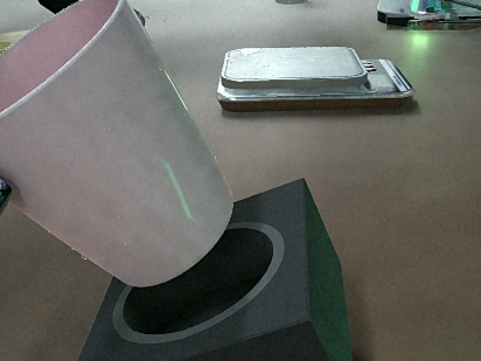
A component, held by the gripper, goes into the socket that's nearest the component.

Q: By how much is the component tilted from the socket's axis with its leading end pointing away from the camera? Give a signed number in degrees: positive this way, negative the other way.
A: 7.3
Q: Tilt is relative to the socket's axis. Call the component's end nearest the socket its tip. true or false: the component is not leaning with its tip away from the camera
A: false
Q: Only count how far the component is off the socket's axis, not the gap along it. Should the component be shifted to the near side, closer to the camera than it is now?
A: Yes
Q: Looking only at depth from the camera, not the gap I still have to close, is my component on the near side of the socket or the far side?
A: It's on the far side.
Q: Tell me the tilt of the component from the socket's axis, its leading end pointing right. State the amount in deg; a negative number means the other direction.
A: 10.6
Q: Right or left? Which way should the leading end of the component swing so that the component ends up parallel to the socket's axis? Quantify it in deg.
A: Left, 10.6 degrees
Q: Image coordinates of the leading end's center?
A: [176, 233]
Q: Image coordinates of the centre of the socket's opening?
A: [197, 276]
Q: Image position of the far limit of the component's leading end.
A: [159, 206]
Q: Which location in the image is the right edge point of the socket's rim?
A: [269, 236]
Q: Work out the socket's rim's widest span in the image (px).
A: 167 px
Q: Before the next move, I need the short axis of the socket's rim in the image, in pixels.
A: 77 px
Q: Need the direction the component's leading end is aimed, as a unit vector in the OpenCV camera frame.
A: [0.50, 0.68, 0.53]
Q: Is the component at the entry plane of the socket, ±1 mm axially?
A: No
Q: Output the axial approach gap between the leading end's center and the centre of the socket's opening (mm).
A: 18.2 mm
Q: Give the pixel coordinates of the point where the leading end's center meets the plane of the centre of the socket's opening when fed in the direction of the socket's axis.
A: [196, 270]
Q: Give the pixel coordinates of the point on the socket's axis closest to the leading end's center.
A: [177, 239]
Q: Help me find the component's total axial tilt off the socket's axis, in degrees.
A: 12.9 degrees
